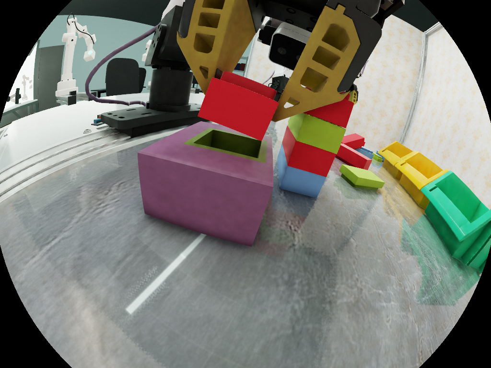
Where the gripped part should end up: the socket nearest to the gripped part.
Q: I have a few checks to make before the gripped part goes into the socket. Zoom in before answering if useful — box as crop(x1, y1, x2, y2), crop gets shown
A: crop(150, 70, 290, 210)
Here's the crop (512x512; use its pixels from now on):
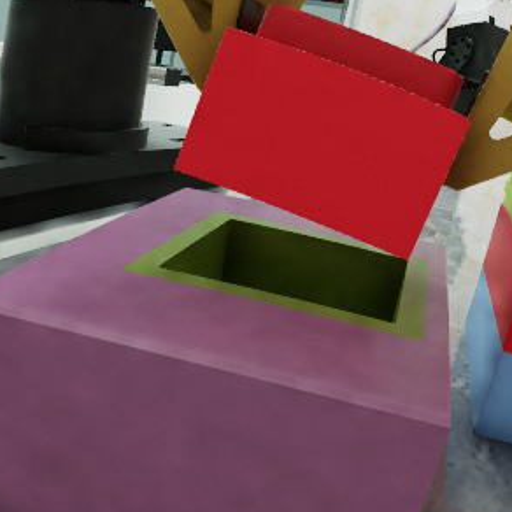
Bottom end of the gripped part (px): (305, 201)
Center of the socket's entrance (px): (298, 261)
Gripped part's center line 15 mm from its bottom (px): (344, 106)
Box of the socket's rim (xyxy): [157, 218, 408, 323]
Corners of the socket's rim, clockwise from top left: (157, 267), (230, 218), (408, 260), (395, 323)
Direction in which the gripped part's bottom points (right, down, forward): [-0.38, 0.83, 0.40]
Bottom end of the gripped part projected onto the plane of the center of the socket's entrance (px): (294, 260)
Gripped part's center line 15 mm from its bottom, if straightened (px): (326, 101)
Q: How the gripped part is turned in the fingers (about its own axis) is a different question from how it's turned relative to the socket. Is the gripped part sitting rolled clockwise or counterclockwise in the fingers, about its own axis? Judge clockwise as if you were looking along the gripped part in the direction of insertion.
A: Counterclockwise
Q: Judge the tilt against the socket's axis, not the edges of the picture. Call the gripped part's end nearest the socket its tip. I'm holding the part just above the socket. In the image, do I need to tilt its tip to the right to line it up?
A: Yes
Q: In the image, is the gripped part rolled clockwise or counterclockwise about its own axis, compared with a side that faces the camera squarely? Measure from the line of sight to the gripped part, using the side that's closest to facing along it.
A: Clockwise
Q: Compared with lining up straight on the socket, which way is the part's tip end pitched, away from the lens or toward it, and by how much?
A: Toward the lens, 4°
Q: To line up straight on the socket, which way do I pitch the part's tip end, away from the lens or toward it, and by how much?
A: Away from the lens, 4°
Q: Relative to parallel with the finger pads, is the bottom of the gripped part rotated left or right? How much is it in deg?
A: 0°
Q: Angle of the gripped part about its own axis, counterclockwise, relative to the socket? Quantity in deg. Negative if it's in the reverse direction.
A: 3
